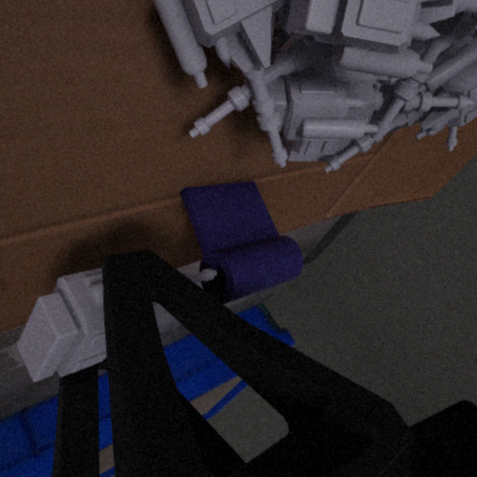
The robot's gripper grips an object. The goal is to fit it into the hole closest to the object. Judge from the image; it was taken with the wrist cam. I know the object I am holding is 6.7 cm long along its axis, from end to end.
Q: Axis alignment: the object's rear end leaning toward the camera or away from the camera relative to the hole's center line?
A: toward

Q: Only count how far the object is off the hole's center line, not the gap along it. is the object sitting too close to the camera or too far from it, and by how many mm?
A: too close to the camera, 3 mm

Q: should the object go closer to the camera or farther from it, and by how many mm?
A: farther from the camera, 3 mm

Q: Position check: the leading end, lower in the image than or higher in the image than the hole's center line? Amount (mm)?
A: higher, 2 mm

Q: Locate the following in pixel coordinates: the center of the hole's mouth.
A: (215, 278)

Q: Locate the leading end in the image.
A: (214, 272)

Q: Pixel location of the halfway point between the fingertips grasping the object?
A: (103, 290)

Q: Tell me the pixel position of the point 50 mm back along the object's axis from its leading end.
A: (89, 308)

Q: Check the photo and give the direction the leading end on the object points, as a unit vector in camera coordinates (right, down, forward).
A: [0.66, -0.14, 0.74]

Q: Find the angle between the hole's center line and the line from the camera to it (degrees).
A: 51.6°

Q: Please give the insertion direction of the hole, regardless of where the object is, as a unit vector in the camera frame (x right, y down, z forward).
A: [0.72, -0.16, 0.68]

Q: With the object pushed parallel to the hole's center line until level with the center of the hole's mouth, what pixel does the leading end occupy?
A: (218, 271)
